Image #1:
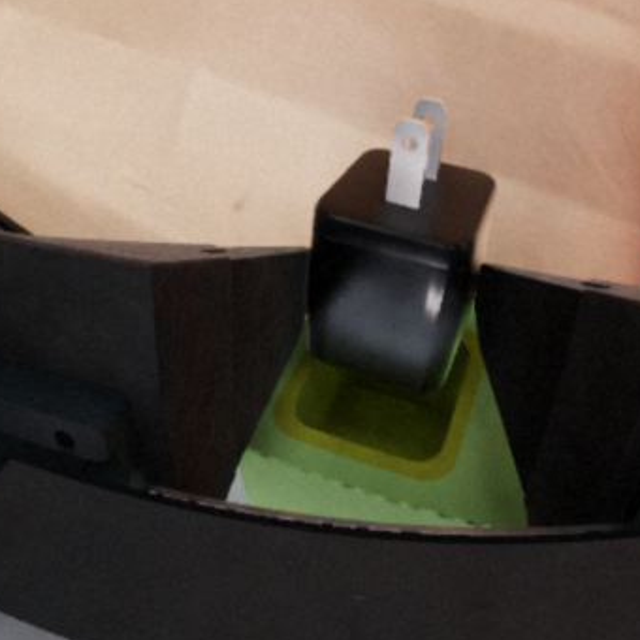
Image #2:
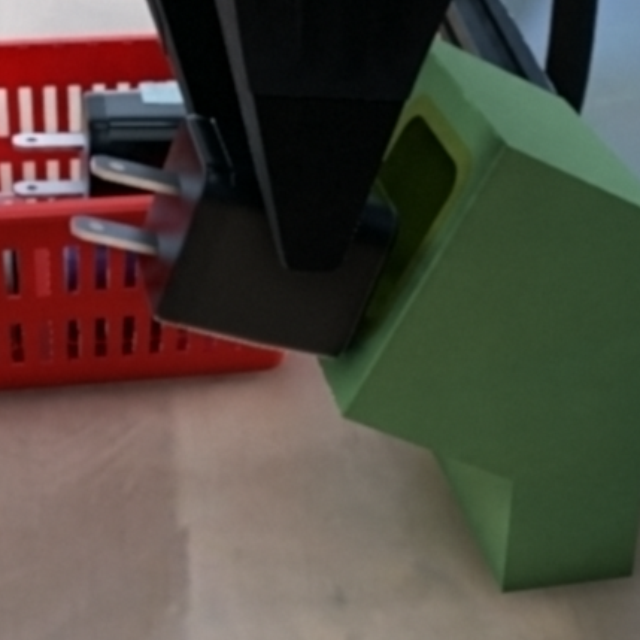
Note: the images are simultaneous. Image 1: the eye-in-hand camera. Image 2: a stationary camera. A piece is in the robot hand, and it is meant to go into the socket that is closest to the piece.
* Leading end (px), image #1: (391, 337)
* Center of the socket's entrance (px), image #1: (386, 381)
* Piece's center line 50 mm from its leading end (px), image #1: (419, 138)
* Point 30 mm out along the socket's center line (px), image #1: (396, 290)
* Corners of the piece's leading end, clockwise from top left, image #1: (356, 282), (467, 314), (434, 403), (303, 360)
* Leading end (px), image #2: (359, 259)
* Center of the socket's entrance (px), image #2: (393, 214)
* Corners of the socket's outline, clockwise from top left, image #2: (415, 106), (463, 173), (370, 327), (331, 249)
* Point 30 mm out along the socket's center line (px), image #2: (259, 156)
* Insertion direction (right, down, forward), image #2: [0.86, 0.36, 0.36]
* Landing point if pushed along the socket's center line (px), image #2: (370, 263)
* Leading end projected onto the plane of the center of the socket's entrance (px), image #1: (390, 344)

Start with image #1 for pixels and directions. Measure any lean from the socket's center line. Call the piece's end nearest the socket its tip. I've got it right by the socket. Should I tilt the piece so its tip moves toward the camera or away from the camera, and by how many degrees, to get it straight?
Tip away from the camera, 9°

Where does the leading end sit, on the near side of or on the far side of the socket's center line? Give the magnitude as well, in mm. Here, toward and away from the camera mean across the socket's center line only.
Far side, 11 mm

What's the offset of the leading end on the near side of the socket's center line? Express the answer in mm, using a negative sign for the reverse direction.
-11

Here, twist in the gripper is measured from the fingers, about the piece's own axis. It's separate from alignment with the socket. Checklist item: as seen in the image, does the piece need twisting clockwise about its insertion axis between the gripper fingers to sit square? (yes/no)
No

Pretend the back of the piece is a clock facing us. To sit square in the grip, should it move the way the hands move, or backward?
It should move backward, 16°.

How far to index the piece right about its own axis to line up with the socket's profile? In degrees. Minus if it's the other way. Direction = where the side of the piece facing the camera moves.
1

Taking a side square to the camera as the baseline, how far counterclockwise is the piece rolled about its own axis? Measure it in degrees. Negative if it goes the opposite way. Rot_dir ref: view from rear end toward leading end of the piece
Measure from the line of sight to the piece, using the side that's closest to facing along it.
-13

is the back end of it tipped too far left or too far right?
right
